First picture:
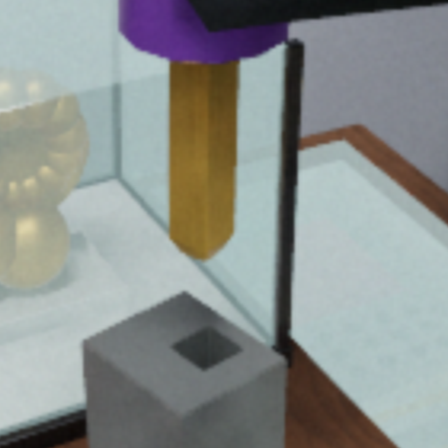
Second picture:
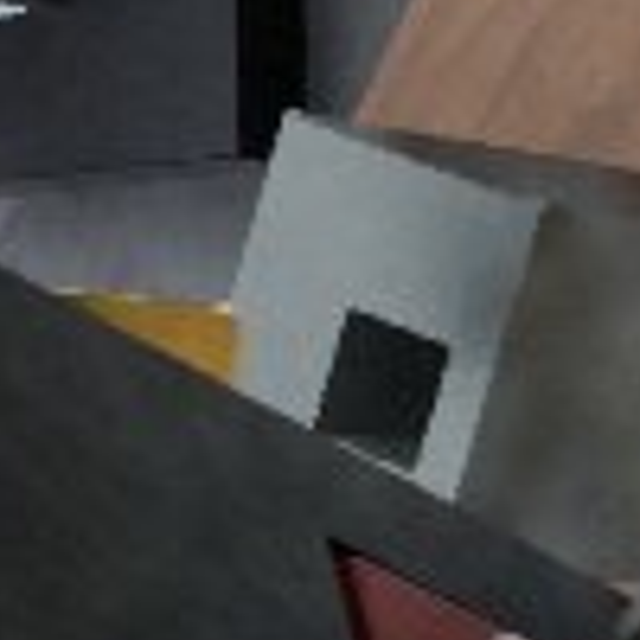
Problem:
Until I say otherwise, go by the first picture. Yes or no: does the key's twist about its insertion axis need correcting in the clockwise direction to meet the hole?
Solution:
Yes
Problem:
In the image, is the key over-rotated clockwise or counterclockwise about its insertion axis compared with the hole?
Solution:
counterclockwise
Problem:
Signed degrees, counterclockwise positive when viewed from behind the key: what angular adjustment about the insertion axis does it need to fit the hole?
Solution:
-13
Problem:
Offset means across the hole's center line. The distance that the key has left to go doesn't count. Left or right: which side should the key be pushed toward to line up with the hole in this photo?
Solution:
right
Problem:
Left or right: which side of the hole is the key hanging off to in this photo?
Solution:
left
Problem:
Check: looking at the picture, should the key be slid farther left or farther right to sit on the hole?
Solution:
Farther right
